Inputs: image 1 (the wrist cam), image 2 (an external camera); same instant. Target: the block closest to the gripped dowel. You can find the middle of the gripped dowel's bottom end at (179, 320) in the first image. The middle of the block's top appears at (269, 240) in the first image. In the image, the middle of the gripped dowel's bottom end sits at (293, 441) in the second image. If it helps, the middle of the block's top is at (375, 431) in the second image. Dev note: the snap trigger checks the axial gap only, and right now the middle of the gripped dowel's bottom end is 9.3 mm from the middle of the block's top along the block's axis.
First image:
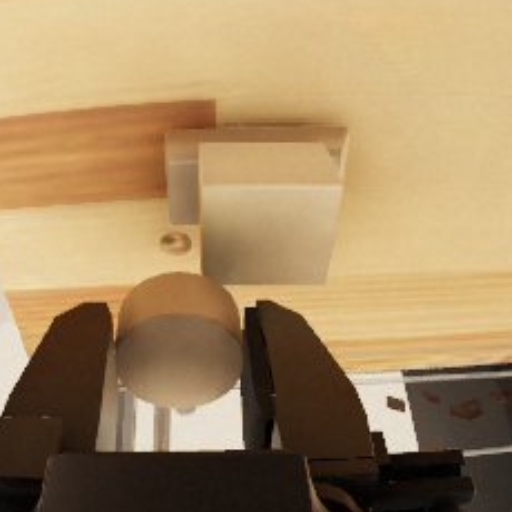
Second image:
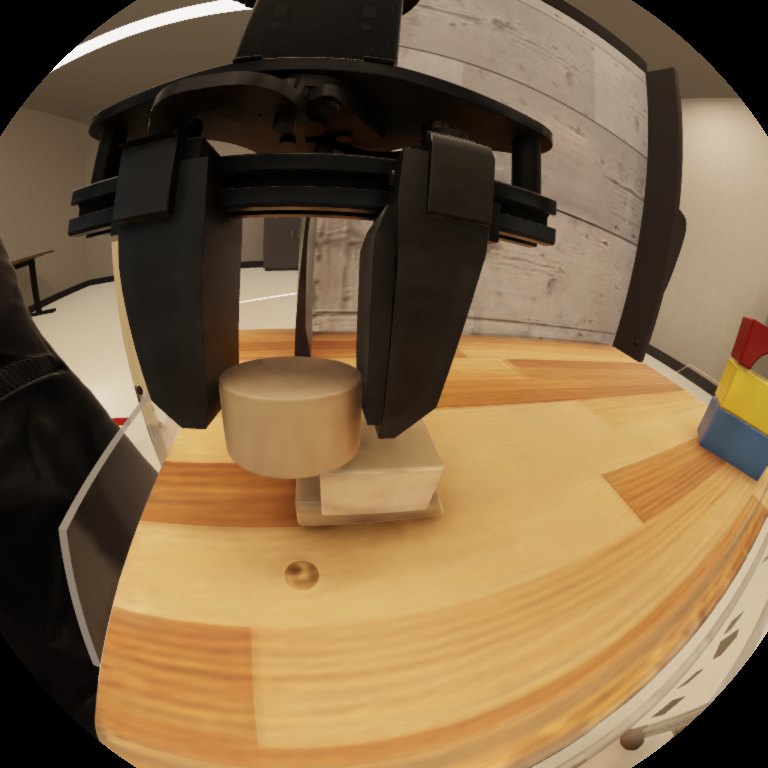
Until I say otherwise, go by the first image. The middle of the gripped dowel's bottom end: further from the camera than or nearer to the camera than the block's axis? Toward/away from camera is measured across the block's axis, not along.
further
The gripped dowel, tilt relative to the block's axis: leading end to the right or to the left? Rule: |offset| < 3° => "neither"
neither
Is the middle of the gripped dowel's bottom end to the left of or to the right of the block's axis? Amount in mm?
left, 20.7 mm
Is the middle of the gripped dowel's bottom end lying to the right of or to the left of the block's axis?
left
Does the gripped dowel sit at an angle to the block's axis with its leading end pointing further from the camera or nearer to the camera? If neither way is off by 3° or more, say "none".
further
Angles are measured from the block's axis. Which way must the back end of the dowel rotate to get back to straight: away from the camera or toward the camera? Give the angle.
Away from the camera, 10.2°
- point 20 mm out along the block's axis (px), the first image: (278, 309)
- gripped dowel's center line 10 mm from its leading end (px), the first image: (179, 350)
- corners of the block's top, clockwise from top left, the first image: (200, 185), (345, 186), (326, 287), (200, 288)
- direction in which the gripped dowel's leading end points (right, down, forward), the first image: [0.05, -0.62, 0.78]
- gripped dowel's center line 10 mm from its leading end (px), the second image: (291, 395)
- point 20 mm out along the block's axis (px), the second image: (382, 362)
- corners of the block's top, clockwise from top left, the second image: (320, 402), (416, 401), (445, 467), (318, 472)
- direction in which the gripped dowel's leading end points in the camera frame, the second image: [-0.07, 0.95, 0.30]
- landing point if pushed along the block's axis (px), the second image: (296, 474)
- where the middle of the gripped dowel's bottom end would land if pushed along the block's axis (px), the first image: (179, 290)
